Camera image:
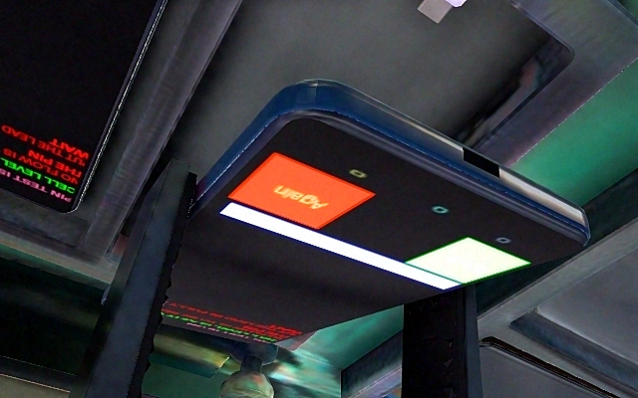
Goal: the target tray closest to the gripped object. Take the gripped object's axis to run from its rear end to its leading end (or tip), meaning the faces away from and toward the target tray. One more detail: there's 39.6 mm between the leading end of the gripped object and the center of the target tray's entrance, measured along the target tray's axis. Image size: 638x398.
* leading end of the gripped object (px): [276, 260]
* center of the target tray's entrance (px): [294, 177]
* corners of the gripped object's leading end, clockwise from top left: [306, 55], [597, 208], [266, 328], [105, 288]
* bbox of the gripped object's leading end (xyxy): [105, 55, 597, 328]
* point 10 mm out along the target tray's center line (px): [292, 195]
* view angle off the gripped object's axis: 69.1 degrees
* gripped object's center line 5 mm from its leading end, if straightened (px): [274, 273]
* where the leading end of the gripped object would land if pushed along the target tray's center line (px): [287, 177]
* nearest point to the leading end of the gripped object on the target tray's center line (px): [284, 260]
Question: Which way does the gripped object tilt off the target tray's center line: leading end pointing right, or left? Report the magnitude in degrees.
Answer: right, 1.3 degrees
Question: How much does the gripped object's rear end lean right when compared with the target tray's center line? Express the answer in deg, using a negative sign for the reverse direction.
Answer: -1.3
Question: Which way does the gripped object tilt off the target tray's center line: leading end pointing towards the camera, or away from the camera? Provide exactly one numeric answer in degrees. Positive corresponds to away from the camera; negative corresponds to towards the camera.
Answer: -19.5
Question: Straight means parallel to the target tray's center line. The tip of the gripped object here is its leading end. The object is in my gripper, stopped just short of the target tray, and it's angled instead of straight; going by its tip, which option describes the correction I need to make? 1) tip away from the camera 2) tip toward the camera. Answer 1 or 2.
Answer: 1
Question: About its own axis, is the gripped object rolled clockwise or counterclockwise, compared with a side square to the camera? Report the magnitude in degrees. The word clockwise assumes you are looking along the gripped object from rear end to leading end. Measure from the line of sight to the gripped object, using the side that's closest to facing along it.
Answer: clockwise, 24.2 degrees
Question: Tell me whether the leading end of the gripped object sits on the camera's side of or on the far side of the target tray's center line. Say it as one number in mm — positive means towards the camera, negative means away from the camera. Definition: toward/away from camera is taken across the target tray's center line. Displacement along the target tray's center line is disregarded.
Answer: -0.5
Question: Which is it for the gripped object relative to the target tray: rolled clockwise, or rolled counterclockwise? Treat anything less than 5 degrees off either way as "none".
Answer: none
